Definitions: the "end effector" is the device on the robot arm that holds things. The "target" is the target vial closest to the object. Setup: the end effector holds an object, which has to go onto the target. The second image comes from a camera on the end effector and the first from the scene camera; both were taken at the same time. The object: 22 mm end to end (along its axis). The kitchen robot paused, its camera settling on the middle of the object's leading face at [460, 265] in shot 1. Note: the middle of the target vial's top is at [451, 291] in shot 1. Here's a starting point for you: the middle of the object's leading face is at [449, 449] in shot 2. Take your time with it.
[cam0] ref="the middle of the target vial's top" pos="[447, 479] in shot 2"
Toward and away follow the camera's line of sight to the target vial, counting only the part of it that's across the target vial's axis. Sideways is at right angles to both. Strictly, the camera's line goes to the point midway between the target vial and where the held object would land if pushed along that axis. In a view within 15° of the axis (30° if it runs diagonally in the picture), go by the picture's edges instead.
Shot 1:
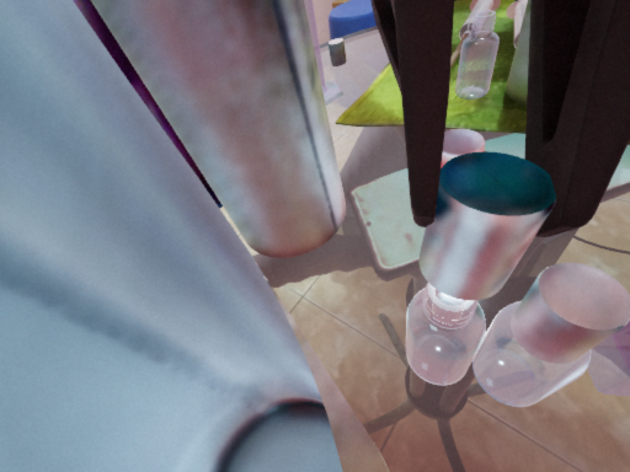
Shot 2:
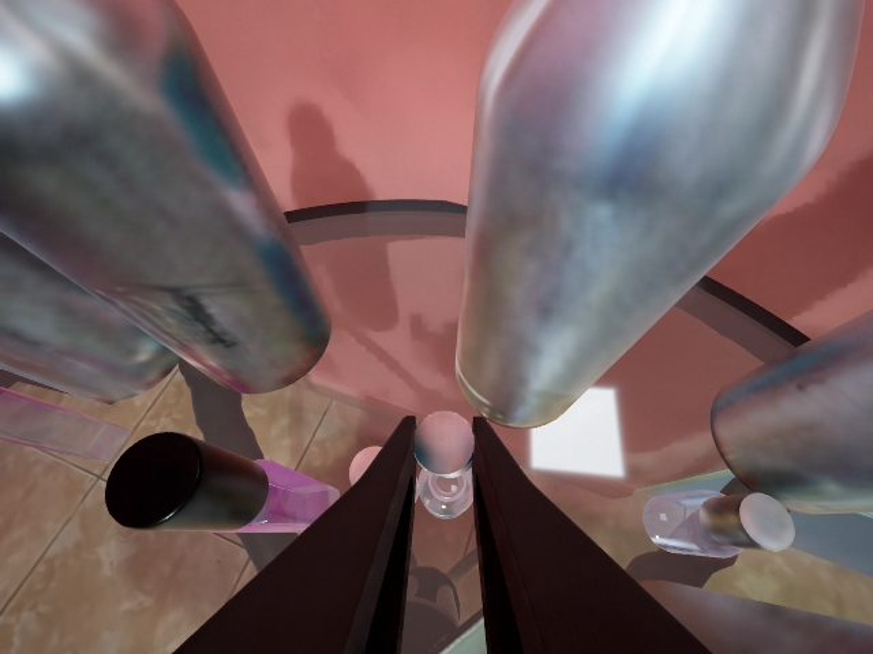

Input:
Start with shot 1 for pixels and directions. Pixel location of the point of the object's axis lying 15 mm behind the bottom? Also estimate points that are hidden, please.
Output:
[482, 212]

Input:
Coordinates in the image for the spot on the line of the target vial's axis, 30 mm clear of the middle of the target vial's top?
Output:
[468, 217]

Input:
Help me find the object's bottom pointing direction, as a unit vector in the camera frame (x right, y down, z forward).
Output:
[0.10, 0.68, 0.72]

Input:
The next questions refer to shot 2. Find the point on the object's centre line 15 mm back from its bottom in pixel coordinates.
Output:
[445, 444]

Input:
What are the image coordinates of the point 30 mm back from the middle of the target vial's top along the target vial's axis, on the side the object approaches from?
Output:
[449, 467]

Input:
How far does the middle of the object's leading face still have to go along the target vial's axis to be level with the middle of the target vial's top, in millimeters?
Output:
22.1 mm

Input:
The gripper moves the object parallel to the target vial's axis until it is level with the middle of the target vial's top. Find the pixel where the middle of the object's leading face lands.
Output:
[448, 460]

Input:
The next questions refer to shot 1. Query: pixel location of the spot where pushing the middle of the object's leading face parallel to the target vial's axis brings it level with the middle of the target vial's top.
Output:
[448, 312]

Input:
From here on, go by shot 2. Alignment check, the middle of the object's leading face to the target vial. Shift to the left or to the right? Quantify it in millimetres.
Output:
0.4 mm left

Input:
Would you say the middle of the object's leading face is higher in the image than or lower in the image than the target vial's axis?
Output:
higher

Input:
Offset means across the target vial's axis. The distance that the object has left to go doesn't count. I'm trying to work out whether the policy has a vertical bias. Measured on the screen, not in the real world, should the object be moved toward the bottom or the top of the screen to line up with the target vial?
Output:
Bottom

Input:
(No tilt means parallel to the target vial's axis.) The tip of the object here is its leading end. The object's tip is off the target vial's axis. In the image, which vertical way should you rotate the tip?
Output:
Down

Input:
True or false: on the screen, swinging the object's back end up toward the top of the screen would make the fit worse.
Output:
False

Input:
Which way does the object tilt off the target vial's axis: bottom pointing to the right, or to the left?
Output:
right

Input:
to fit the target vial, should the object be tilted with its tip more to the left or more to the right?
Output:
left

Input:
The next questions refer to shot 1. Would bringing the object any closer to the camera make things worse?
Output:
Yes

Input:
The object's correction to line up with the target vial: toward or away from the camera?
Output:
Away

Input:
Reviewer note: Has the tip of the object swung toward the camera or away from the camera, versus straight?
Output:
The tip has swung 5° toward the camera.
